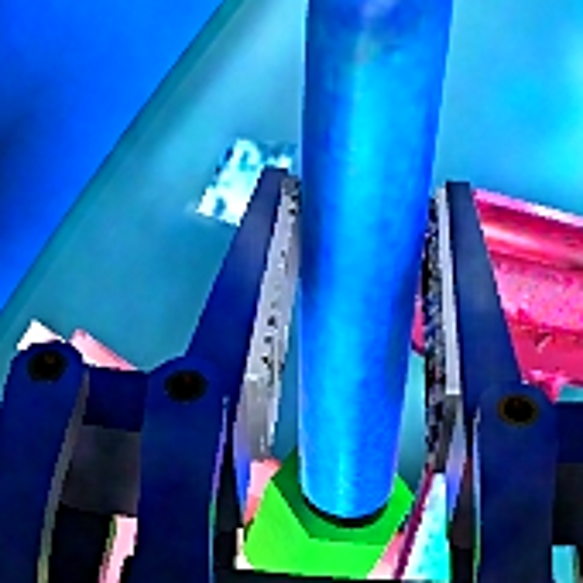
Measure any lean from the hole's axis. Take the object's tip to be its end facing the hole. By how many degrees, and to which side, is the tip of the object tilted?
12.7° to the right

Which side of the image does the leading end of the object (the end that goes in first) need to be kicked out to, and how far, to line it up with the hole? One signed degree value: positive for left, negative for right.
12.7°

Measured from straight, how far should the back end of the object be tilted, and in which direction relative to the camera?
5.7°, away from the camera

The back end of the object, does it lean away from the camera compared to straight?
No

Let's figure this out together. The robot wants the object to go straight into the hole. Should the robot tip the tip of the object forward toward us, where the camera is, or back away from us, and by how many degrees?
Forward toward us, 5.7 degrees.
